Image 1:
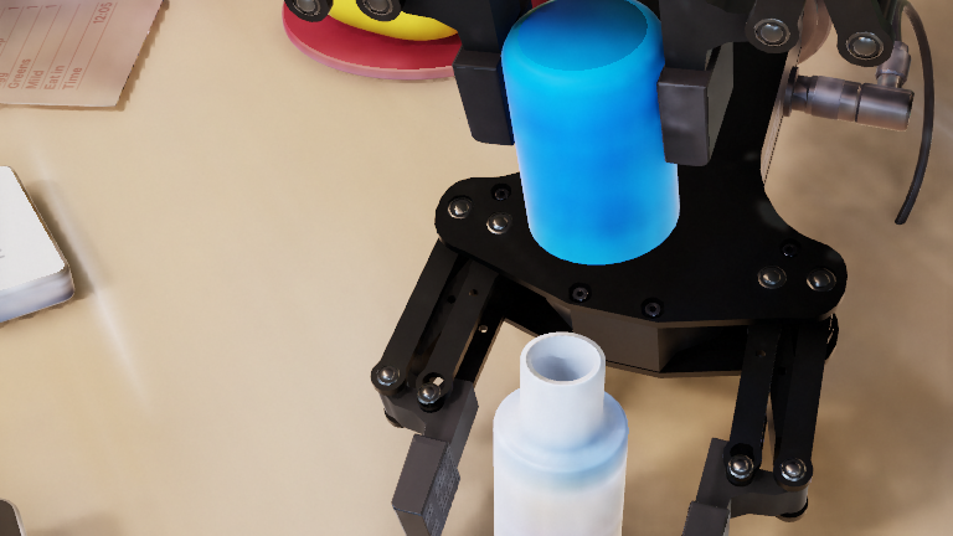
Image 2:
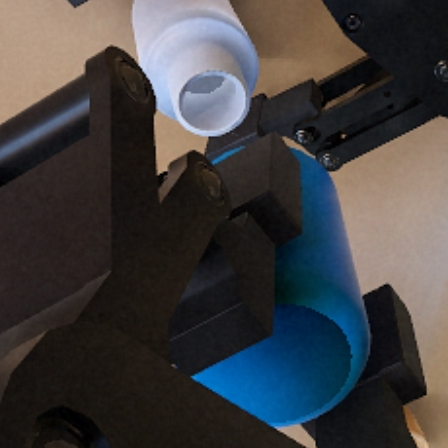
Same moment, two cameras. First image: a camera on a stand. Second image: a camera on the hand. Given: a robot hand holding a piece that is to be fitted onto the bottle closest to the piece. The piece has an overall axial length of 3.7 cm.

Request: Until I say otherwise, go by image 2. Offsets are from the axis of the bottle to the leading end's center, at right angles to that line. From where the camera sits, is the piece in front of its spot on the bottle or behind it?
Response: behind
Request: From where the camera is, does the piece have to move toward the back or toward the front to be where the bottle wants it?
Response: front
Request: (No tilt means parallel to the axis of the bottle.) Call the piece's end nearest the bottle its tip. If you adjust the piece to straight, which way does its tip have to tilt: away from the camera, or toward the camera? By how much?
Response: Toward the camera, 3 degrees
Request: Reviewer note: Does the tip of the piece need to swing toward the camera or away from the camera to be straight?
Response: The tip needs to swing 3° toward the camera.
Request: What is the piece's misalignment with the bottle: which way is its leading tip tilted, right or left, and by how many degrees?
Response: Right, 9 degrees
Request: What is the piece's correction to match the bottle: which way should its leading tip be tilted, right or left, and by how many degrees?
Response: Left, 9 degrees
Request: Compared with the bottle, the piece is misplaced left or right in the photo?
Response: Right
